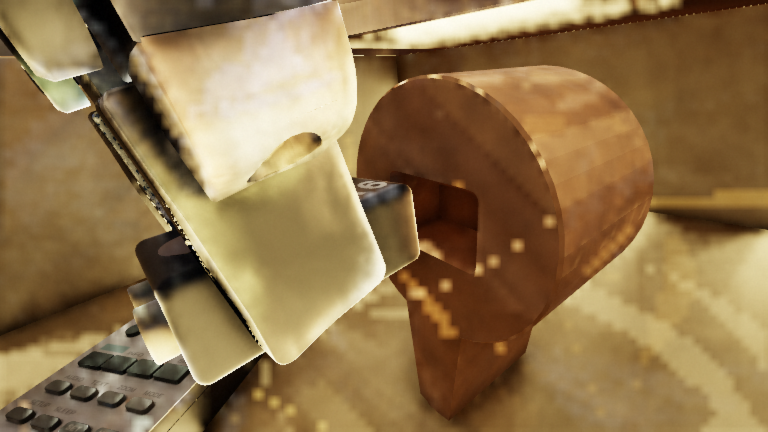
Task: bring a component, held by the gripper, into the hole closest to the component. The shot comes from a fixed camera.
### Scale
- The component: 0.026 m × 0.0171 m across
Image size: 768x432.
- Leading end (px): [378, 212]
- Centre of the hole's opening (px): [428, 218]
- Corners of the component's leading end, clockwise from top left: [340, 173], [414, 182], [424, 258], [352, 234]
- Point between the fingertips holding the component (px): [283, 278]
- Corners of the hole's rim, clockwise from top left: [388, 169], [479, 192], [475, 276], [393, 236]
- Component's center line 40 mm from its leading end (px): [195, 293]
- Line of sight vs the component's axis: 55°
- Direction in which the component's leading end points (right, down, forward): [0.73, -0.34, 0.59]
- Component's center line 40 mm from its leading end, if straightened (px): [188, 278]
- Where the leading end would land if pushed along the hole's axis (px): [406, 202]
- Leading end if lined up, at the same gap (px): [400, 229]
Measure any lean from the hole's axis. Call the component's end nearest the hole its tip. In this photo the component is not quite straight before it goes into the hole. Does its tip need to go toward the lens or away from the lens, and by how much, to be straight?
Toward the lens, 3°
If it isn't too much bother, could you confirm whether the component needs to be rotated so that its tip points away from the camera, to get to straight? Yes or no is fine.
No
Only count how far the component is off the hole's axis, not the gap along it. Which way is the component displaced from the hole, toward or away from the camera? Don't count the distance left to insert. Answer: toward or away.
away
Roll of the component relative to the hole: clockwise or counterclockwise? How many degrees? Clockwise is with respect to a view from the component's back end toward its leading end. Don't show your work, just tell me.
Counterclockwise, 5°
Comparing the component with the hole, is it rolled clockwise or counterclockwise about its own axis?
Counterclockwise
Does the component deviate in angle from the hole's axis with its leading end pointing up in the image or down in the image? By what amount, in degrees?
Up, 4°
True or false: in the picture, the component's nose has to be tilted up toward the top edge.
False
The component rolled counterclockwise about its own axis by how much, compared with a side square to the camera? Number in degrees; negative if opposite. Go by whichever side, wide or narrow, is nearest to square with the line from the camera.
-24
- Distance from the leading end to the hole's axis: 0.0080 m
